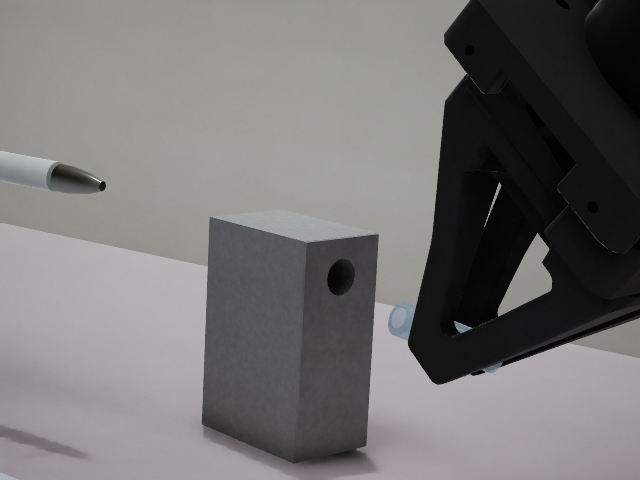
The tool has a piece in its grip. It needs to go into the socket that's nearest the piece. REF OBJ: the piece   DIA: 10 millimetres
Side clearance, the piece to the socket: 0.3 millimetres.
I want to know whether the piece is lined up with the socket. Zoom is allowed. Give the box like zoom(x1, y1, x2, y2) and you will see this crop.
zoom(290, 240, 430, 380)
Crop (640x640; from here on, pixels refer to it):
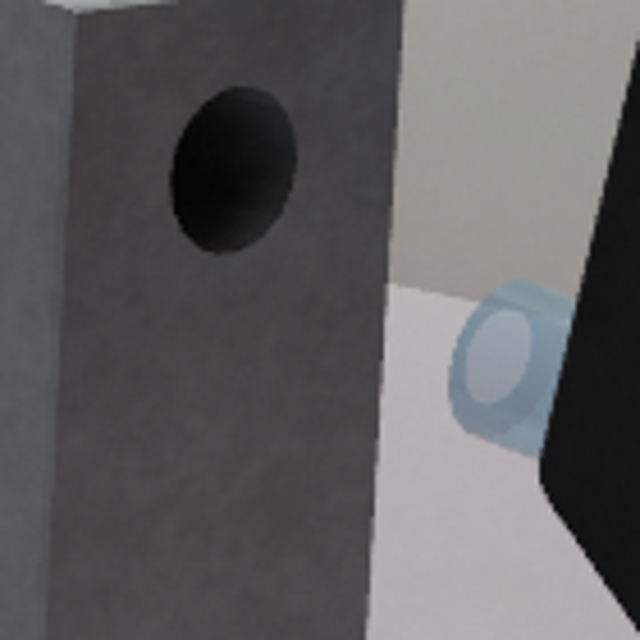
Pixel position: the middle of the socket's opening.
[233, 170]
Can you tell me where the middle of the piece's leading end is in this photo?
[498, 356]
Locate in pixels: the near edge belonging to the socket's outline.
[174, 152]
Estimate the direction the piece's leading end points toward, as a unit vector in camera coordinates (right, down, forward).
[-0.71, -0.26, 0.66]
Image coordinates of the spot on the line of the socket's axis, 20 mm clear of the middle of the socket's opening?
[459, 233]
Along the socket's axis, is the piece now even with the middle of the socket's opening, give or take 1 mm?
no
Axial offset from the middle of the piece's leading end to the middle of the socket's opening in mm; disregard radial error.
23.9 mm
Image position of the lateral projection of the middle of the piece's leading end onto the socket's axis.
[505, 246]
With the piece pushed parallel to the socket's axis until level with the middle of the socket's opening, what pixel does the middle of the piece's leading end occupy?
[227, 276]
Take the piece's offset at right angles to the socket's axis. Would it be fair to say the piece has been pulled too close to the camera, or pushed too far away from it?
pushed
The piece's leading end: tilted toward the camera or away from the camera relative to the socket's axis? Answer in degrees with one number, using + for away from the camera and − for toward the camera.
-6
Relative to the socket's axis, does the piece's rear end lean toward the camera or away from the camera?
away
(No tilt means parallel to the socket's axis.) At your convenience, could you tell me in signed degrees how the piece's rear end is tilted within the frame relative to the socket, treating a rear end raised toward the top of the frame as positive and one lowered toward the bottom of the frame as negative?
-4°
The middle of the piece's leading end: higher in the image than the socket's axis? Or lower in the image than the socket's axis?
lower
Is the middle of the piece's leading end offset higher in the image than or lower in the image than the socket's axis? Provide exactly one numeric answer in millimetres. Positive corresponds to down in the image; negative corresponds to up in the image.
6.4
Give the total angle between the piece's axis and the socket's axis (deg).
7 degrees
